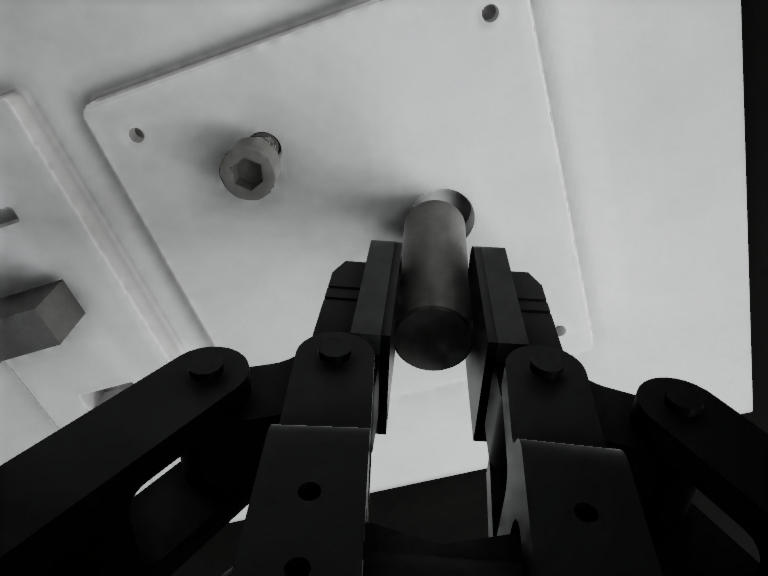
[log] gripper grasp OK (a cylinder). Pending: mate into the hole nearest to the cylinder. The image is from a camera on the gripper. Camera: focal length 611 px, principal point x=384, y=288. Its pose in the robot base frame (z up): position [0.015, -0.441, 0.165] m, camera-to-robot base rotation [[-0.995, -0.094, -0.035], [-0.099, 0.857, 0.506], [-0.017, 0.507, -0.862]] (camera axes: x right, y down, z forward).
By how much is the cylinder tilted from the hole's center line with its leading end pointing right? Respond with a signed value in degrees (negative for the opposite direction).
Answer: 4
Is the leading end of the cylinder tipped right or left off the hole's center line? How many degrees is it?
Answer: 4 degrees right
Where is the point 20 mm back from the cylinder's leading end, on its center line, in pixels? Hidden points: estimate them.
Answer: x=434, y=265
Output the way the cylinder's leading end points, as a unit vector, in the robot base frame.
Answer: [-0.06, -0.04, -1.00]
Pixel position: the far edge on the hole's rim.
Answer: x=445, y=248
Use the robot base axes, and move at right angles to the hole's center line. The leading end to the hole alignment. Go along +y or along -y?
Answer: -y
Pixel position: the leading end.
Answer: x=434, y=227
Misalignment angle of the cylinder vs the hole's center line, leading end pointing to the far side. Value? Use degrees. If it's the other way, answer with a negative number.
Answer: -1
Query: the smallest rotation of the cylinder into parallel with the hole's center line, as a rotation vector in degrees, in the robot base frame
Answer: [2, -3, 0]
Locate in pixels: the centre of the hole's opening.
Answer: x=441, y=219
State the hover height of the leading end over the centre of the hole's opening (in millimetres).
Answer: 3
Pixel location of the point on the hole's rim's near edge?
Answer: x=437, y=189
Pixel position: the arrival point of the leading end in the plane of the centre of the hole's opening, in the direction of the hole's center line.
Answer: x=433, y=221
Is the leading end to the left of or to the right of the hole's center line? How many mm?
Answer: 2 mm left
